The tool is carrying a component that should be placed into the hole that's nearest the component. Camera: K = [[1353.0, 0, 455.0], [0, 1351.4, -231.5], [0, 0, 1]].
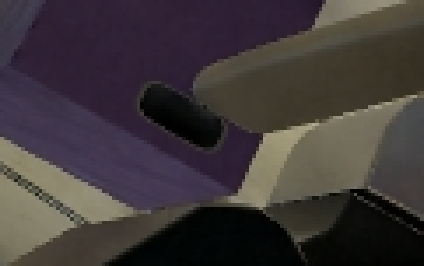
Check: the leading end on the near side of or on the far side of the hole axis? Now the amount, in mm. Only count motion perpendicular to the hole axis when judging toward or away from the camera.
Near side, 5.5 mm
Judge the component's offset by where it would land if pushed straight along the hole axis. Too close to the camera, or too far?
Too close.
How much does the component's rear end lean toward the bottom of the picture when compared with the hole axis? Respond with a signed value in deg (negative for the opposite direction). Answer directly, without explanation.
-0.2
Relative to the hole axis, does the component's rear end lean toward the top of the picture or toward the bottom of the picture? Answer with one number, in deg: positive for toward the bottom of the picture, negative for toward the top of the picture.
-0.2
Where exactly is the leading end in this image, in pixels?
[226, 103]
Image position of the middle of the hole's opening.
[182, 116]
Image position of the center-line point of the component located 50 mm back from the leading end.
[392, 53]
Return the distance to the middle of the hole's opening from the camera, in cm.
24.5 cm
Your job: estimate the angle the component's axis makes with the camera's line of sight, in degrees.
24.5°
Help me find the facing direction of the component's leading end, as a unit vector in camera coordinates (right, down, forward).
[-0.54, 0.32, 0.78]
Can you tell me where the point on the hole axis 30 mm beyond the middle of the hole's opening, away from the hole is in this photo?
[256, 94]
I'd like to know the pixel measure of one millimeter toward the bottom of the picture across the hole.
5.9
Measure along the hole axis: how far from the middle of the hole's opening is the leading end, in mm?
30.7 mm
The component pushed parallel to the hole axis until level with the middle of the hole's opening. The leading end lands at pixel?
[152, 125]
